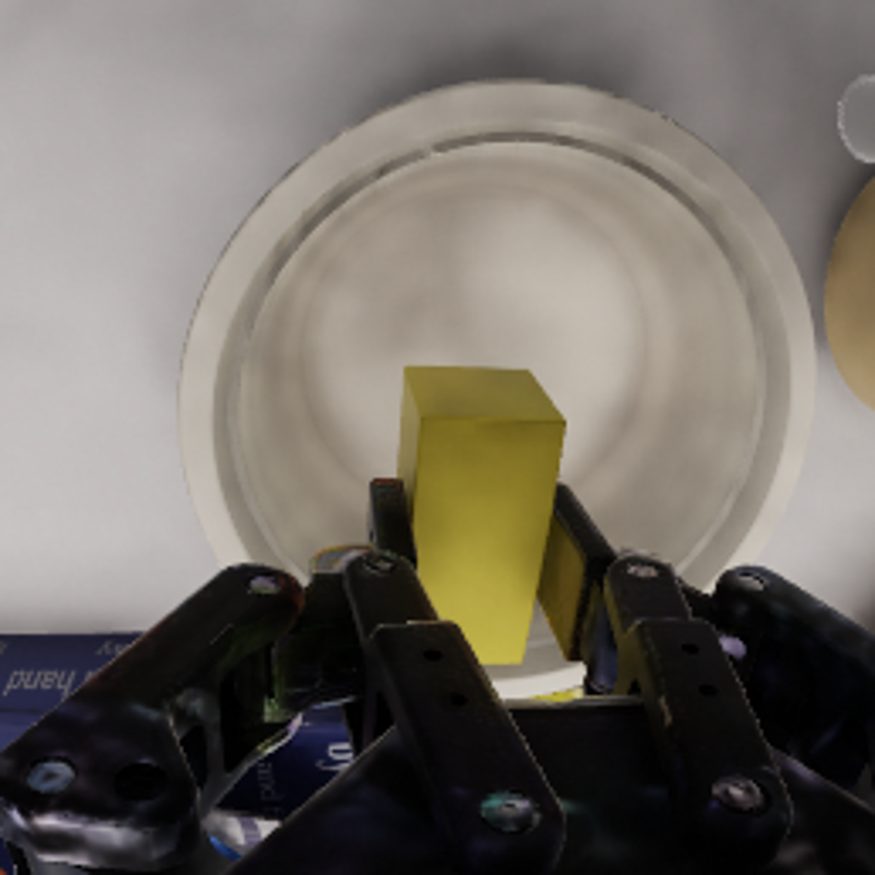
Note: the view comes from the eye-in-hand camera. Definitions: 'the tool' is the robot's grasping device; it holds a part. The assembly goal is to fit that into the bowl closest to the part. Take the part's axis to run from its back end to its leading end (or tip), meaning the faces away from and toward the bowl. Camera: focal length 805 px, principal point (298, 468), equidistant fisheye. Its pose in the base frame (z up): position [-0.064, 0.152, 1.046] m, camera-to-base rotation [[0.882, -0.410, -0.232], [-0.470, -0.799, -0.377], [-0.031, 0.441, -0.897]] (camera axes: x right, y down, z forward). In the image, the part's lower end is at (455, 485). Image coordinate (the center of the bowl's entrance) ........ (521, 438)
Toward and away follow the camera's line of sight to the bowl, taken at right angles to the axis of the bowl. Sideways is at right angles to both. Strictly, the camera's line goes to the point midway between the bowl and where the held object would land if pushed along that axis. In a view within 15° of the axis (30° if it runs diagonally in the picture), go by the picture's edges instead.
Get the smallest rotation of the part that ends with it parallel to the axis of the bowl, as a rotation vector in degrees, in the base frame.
[-1, -1, 0]
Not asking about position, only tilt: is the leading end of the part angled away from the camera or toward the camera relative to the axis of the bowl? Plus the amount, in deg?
1° toward
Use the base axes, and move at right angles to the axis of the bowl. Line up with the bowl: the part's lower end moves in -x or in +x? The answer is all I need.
+x
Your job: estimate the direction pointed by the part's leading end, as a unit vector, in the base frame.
[-0.01, 0.01, -1.00]
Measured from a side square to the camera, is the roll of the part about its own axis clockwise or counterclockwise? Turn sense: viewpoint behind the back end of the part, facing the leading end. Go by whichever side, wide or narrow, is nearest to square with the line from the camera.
clockwise
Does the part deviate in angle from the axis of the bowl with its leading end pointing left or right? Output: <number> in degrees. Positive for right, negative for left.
-1
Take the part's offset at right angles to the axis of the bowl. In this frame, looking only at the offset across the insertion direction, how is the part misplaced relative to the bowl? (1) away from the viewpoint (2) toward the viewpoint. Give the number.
1
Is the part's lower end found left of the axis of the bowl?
yes
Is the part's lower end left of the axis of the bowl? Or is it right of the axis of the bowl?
left
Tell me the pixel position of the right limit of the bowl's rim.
(784, 324)
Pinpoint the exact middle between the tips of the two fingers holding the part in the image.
(465, 524)
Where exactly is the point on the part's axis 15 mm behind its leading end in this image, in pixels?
(466, 518)
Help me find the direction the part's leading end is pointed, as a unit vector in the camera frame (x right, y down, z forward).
[0.02, -0.44, 0.90]
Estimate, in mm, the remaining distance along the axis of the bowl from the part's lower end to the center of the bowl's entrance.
0.7 mm
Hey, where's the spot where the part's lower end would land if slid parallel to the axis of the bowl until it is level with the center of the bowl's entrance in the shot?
(455, 484)
